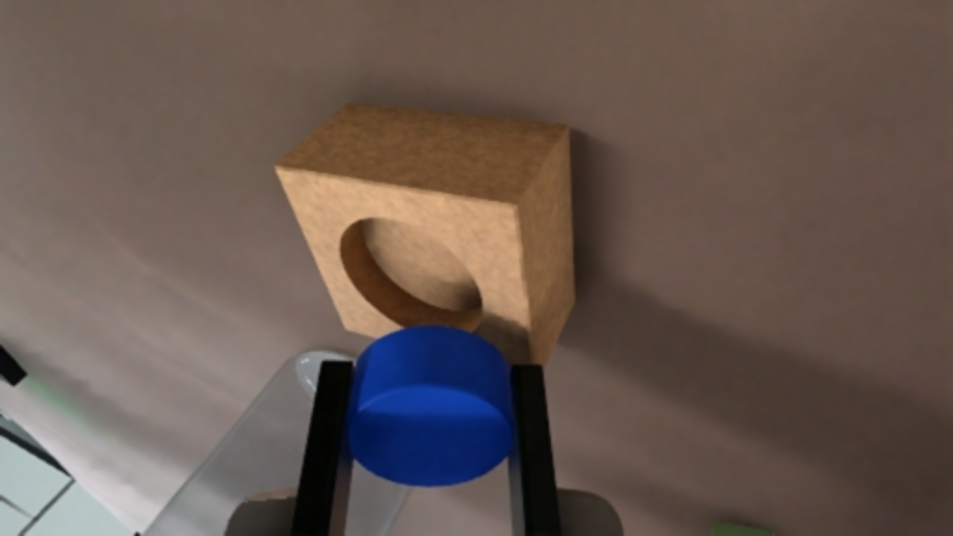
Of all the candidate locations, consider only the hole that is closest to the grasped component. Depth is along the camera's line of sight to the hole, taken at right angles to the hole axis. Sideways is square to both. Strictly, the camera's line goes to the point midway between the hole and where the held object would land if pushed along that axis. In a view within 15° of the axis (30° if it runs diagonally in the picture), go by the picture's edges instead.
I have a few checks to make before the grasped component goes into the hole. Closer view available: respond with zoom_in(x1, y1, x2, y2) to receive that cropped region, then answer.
zoom_in(280, 150, 650, 520)
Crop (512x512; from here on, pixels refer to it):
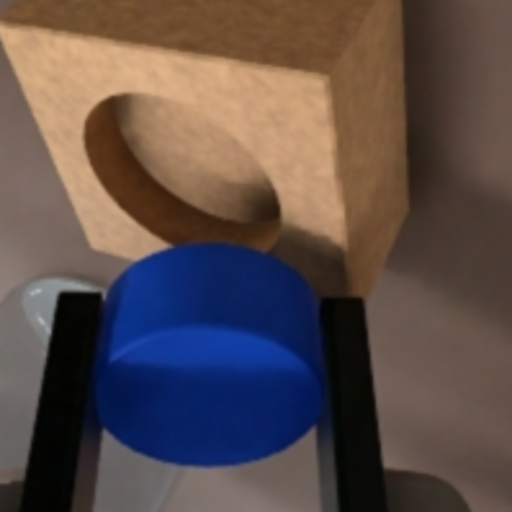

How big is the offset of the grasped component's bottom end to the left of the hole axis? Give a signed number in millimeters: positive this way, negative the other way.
-17.8

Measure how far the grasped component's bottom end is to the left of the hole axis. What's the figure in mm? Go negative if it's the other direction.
-17.8

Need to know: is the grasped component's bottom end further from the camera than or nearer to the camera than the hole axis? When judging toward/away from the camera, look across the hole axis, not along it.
Further

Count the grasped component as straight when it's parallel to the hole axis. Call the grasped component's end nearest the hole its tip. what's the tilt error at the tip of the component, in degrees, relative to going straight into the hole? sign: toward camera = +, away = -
-19°

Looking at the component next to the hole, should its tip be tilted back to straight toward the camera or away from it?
Its tip should be tilted back toward the camera.
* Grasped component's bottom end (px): [211, 321]
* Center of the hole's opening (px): [179, 183]
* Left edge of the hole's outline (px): [85, 121]
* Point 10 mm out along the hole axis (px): [149, 224]
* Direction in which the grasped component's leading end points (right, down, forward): [-0.03, -0.62, 0.78]
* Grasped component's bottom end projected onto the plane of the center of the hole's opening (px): [241, 270]
